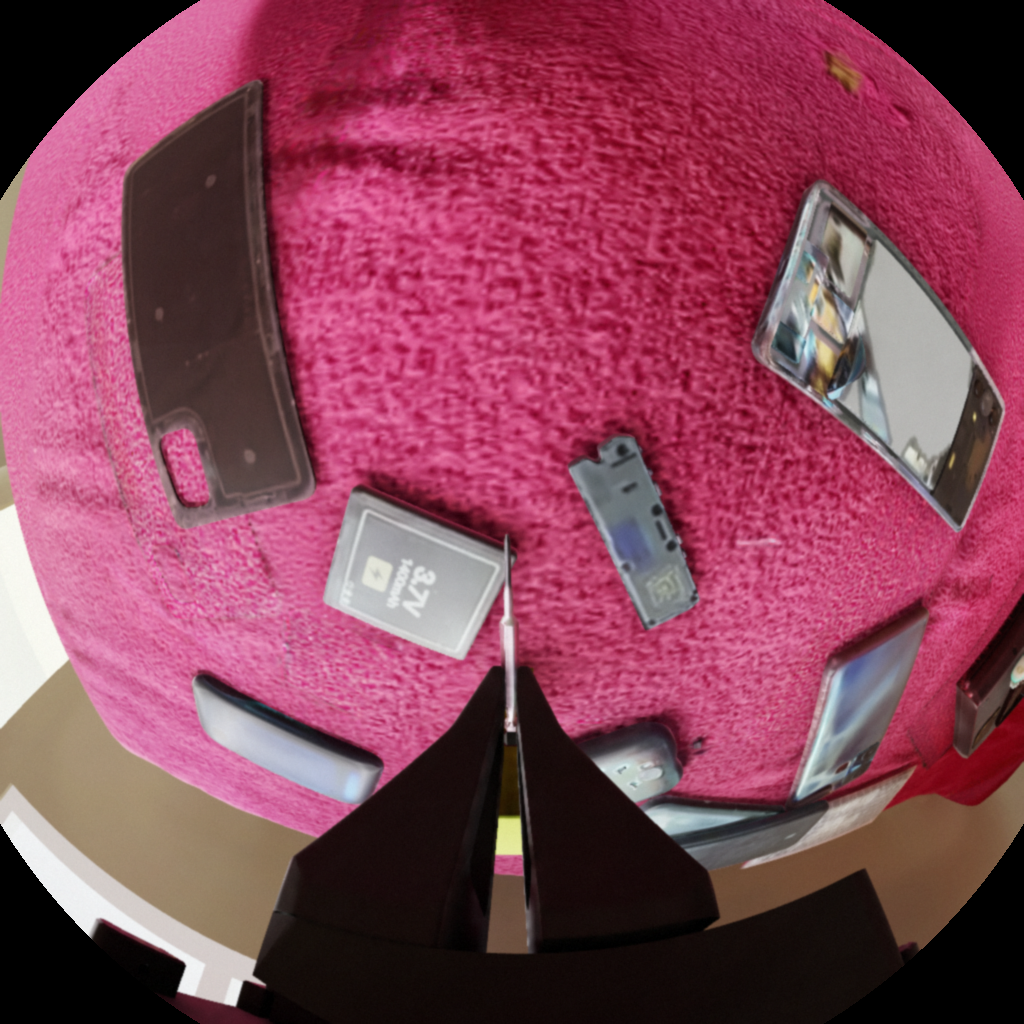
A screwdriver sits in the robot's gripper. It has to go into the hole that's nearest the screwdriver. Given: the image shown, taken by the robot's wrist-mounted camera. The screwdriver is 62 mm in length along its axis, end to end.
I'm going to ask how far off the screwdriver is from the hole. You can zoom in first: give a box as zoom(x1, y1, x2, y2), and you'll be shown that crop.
zoom(460, 630, 600, 770)
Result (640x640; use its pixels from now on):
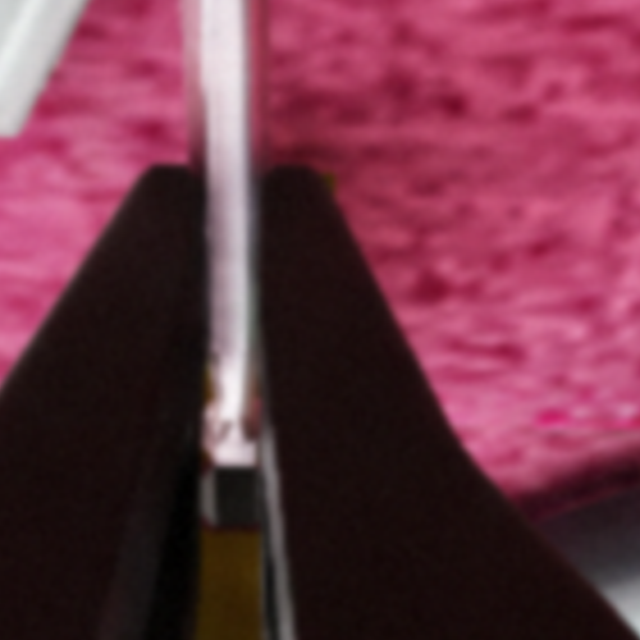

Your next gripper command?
Shift the screwdriver 2.6 mm away from the camera. Then slide it straight in.

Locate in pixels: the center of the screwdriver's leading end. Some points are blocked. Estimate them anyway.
(236, 446)

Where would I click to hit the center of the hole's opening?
(234, 495)

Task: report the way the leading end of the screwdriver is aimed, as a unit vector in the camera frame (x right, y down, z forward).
[0.02, 0.93, 0.36]

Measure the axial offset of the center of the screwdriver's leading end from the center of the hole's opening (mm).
8.6 mm

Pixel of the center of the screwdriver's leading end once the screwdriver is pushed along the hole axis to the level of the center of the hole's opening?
(239, 524)

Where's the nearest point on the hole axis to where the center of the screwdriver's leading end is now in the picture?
(231, 417)

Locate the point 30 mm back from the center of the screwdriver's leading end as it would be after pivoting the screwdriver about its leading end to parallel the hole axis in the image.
(223, 99)

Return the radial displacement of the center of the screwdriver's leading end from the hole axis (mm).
2.6 mm
